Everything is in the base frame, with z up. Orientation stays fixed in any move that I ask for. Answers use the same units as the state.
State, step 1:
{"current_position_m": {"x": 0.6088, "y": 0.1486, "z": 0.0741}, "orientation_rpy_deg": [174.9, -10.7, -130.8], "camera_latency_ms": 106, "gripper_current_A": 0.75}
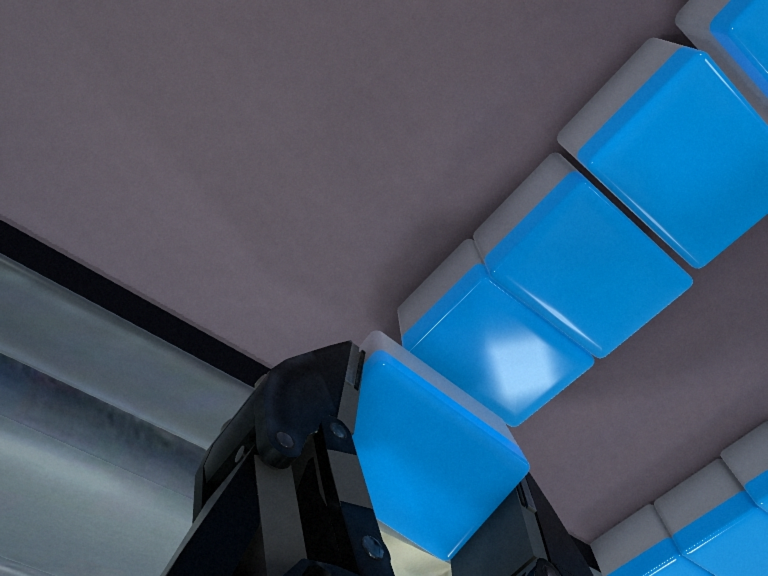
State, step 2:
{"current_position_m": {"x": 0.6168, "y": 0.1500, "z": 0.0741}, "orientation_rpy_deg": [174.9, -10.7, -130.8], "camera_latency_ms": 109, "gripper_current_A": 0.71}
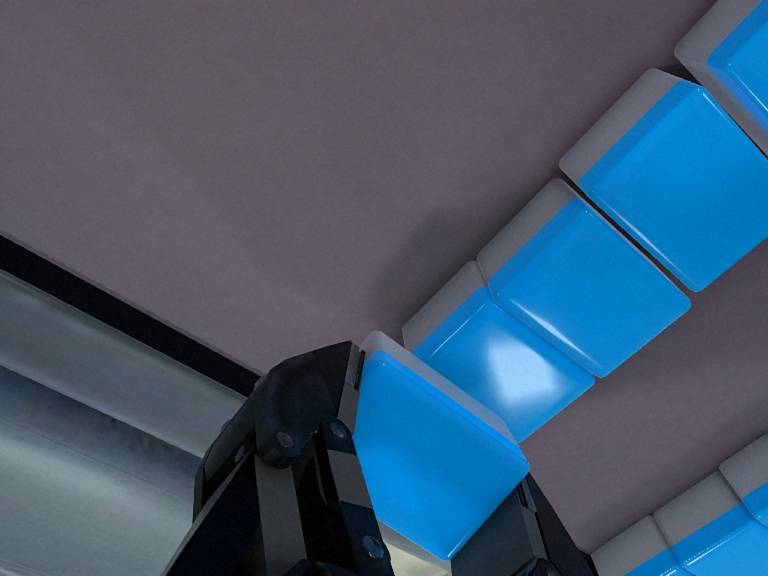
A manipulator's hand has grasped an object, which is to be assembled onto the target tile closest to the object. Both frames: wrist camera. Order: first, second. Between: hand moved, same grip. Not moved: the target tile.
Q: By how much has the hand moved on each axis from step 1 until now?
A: {"x": 0.0080, "y": 0.0014, "z": 0.0000}

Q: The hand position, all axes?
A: {"x": 0.6168, "y": 0.1500, "z": 0.0741}

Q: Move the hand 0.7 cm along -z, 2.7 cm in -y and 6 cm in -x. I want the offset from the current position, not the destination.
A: {"x": -0.0600, "y": -0.0270, "z": -0.0070}
